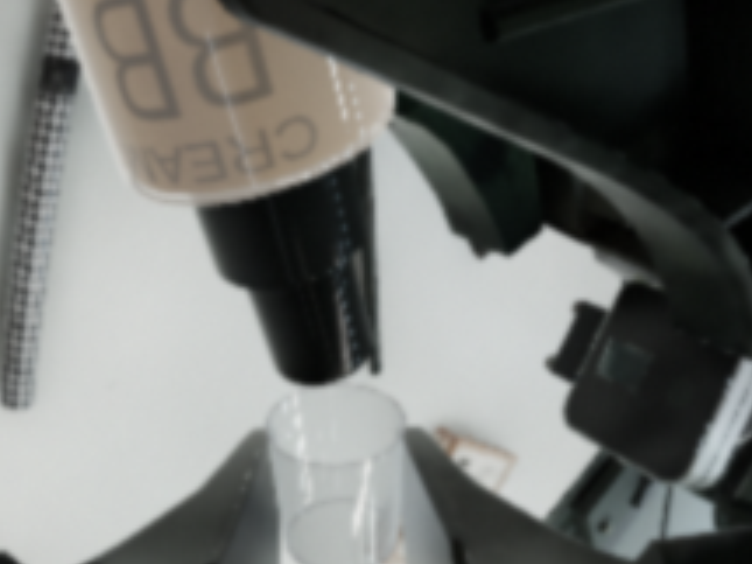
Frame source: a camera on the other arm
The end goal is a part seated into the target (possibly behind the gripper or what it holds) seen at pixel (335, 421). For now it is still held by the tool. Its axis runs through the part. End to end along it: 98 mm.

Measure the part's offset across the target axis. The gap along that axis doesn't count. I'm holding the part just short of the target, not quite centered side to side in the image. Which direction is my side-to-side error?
Leftward.
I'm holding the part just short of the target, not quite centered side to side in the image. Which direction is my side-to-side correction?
Rightward.
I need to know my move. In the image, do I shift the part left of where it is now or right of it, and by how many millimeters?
Right of it, 1.2 mm
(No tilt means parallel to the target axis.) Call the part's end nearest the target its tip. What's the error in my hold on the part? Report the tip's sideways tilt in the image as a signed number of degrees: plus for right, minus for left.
11°
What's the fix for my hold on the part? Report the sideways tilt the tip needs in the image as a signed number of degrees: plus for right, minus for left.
-11°
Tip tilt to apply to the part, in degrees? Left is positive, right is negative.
+11°
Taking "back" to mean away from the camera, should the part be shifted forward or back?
forward
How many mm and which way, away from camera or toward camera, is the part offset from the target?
2.9 mm away from the camera.
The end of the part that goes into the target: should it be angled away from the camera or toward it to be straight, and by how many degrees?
Toward the camera, 8°
